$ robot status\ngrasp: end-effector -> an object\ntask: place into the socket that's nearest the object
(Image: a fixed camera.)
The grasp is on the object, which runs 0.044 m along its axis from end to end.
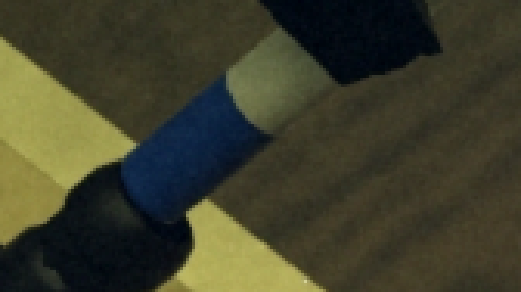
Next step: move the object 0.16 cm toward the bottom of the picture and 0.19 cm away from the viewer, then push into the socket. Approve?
No. Tilt the object's back end 10° away from the viewer, pivoting on its leading end. Then make that move, and slide it straight in.
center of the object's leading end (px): (147, 191)
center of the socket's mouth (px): (154, 205)
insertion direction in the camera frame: [-0.72, 0.59, 0.37]
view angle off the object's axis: 60°
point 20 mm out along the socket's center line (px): (292, 87)
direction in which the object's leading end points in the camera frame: [-0.67, 0.52, 0.52]
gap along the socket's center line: 0.11 cm
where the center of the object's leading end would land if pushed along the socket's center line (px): (140, 198)
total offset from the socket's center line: 0.25 cm
